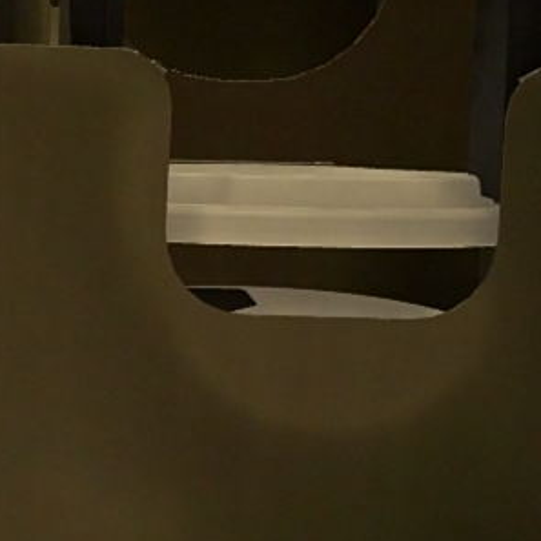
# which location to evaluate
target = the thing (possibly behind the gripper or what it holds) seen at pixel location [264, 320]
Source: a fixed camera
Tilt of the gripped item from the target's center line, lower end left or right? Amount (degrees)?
Right, 1.4 deg
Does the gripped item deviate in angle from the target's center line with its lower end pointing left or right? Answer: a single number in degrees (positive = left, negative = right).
-1.4
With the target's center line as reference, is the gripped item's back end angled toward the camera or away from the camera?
Away
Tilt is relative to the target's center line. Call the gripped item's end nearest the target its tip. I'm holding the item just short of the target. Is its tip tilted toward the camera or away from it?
Toward the camera.
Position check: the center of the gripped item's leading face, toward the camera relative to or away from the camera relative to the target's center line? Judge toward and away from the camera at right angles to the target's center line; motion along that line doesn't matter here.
Toward
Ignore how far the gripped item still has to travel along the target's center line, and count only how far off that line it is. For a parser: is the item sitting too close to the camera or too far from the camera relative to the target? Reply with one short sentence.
It is too close to the camera.
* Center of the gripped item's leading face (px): (270, 235)
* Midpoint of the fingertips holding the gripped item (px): (297, 192)
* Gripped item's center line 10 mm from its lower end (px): (271, 180)
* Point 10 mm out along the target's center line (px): (267, 267)
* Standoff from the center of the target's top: 16.5 mm
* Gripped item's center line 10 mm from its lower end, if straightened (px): (273, 181)
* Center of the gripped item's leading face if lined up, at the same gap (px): (268, 232)
